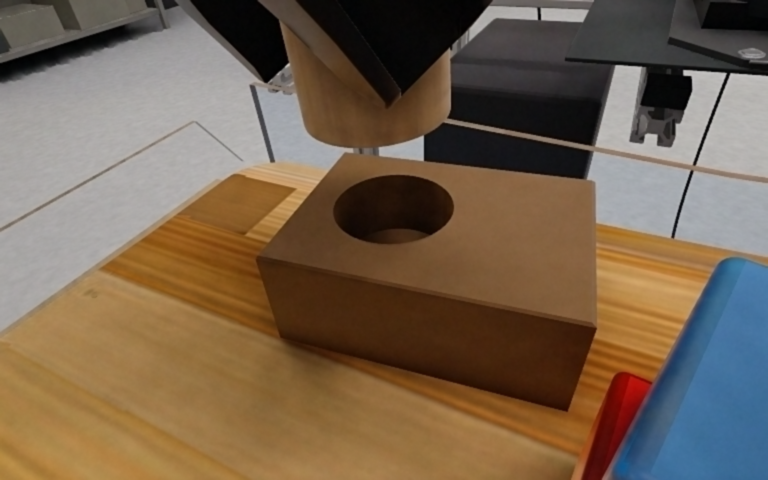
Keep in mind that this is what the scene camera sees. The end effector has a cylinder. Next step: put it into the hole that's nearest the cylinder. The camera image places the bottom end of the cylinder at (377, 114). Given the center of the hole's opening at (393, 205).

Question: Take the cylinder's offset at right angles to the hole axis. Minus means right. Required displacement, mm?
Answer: -2.1 mm
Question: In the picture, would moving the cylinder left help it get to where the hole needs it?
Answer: No
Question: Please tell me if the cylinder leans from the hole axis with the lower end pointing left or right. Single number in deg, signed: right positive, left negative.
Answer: +3
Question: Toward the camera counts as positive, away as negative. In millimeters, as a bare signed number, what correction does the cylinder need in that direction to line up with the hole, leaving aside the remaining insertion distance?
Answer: -6.5
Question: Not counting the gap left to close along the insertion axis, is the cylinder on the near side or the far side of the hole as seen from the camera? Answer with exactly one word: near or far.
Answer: near
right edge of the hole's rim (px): (453, 201)
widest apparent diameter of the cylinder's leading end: 147 px
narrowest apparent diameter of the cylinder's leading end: 61 px
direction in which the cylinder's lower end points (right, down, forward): [0.11, 0.77, 0.63]
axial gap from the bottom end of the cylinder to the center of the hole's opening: 26.1 mm
